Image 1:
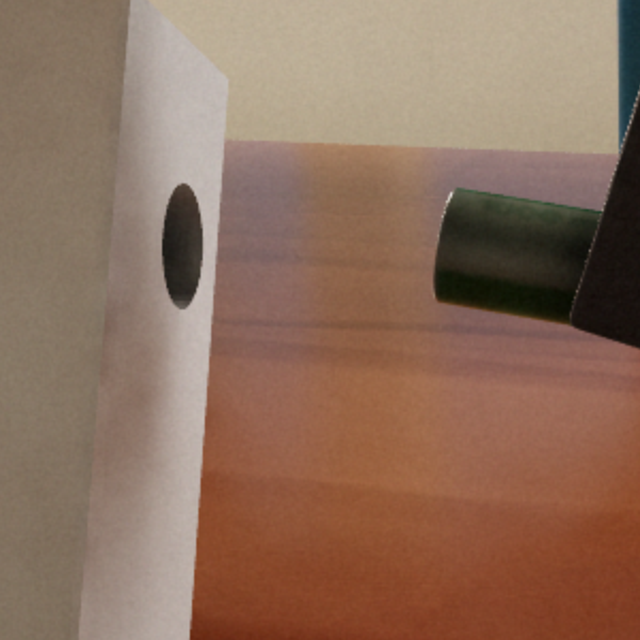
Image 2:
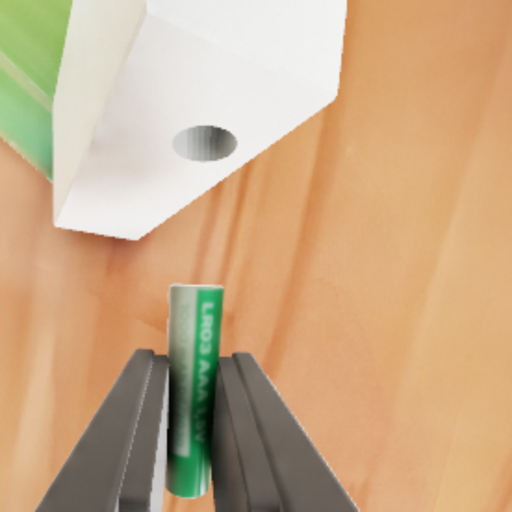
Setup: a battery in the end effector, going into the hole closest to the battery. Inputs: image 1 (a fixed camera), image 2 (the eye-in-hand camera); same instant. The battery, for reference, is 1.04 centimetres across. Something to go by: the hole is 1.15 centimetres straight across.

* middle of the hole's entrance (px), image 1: (183, 246)
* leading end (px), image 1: (443, 244)
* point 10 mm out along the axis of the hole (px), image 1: (289, 247)
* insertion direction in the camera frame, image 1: [-0.98, -0.01, 0.18]
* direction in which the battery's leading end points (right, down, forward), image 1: [-0.98, -0.17, 0.12]
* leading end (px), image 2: (196, 285)
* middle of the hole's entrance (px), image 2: (204, 145)
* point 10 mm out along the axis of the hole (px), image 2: (201, 205)
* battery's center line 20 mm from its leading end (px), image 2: (191, 387)
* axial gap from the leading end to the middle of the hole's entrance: 24.2 mm
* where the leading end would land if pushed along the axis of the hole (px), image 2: (204, 143)
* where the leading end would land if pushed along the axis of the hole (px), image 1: (182, 241)
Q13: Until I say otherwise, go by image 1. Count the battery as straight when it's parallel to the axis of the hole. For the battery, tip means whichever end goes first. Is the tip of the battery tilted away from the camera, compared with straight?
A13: No
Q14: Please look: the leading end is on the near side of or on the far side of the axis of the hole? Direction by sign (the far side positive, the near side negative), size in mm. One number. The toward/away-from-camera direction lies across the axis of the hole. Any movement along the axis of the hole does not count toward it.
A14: -0.2
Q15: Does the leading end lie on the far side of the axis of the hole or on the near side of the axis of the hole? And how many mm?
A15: 0.2 mm to the near side
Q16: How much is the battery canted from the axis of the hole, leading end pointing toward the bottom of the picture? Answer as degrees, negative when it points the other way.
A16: -8.9
